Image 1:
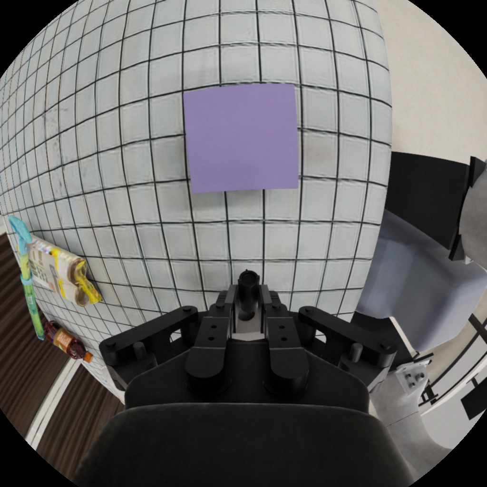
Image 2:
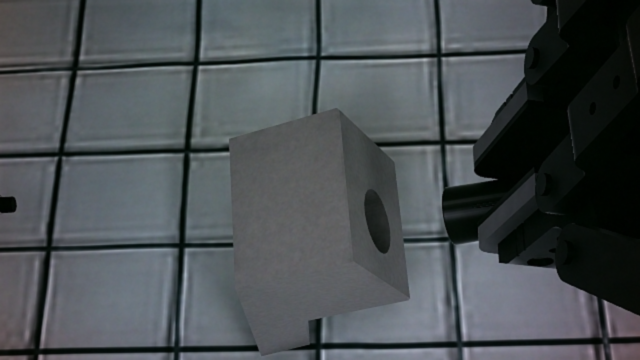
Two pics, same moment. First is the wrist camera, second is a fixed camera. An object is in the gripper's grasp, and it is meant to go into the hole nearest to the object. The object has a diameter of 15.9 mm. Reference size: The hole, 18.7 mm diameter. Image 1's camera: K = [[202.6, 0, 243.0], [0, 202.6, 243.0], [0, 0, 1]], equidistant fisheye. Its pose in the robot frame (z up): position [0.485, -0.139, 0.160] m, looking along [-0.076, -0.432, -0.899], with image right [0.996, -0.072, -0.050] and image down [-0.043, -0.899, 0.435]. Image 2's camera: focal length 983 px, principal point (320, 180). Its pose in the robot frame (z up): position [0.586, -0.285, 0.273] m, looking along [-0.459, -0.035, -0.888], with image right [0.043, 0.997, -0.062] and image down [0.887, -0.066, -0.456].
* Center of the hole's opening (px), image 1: (245, 312)
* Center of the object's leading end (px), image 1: (248, 304)
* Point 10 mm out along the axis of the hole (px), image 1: (244, 307)
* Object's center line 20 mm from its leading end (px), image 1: (248, 293)
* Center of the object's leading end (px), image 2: (450, 216)
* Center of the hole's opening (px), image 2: (377, 221)
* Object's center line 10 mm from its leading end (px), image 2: (486, 210)
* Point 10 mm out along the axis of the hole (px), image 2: (410, 213)
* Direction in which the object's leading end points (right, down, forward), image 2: [-0.91, 0.17, 0.38]
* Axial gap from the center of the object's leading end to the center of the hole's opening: 22 mm
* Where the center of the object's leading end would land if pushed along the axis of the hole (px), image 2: (376, 233)
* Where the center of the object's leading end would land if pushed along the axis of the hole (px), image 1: (250, 313)

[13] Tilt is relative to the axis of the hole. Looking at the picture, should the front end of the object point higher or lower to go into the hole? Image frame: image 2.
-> lower

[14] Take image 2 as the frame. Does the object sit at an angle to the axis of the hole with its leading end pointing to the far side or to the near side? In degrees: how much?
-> 0.8 degrees to the far side

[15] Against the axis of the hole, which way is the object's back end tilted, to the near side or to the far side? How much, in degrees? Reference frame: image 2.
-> 0.8 degrees to the near side

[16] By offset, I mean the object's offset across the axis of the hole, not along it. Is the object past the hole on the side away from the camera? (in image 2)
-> No

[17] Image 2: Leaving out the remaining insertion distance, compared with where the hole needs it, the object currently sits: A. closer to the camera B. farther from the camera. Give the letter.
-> A
